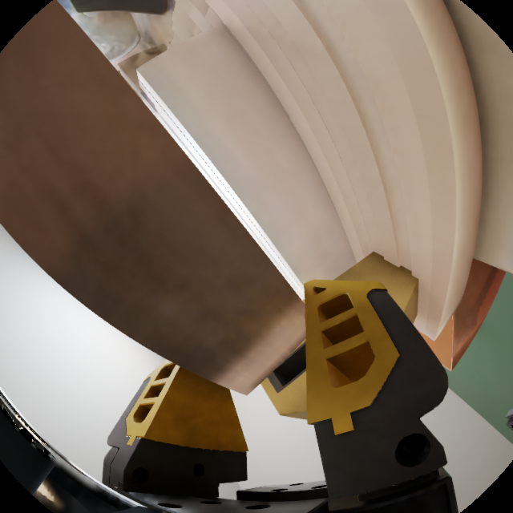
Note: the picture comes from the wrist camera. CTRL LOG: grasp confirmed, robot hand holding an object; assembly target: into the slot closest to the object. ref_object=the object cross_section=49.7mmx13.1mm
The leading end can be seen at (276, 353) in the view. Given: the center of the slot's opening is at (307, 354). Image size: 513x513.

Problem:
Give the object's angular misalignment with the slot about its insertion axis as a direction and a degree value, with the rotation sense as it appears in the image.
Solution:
anticlockwise 6 deg
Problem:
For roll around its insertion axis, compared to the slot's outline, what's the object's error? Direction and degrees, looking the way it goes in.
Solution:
Counterclockwise 6°
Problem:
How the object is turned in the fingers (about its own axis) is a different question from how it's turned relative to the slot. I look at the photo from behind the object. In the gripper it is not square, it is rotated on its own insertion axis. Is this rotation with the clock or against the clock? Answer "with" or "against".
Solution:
against
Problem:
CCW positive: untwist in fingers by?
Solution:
-30°
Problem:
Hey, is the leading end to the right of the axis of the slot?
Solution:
No
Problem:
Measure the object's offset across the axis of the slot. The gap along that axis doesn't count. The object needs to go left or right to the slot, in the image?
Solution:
Right
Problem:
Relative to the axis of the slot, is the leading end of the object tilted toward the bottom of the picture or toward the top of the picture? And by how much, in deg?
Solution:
Down, 2°
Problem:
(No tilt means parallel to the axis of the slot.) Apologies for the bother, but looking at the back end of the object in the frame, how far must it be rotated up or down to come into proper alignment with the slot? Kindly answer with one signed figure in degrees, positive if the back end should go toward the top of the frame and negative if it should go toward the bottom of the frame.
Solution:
-2°
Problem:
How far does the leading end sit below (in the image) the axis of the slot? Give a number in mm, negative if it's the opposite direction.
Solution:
+12.7
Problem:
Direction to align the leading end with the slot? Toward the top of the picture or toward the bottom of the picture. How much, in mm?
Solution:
Up, 12.7 mm
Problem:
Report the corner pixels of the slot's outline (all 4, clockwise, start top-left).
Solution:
(272, 371), (329, 321), (343, 334), (283, 386)
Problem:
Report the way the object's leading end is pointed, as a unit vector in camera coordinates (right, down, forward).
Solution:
[0.54, 0.65, 0.54]
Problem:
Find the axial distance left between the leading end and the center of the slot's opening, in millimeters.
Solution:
39.8 mm
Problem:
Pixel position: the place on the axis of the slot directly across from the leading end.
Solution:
(279, 330)
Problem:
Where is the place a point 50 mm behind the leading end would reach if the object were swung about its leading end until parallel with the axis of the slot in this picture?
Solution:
(207, 301)
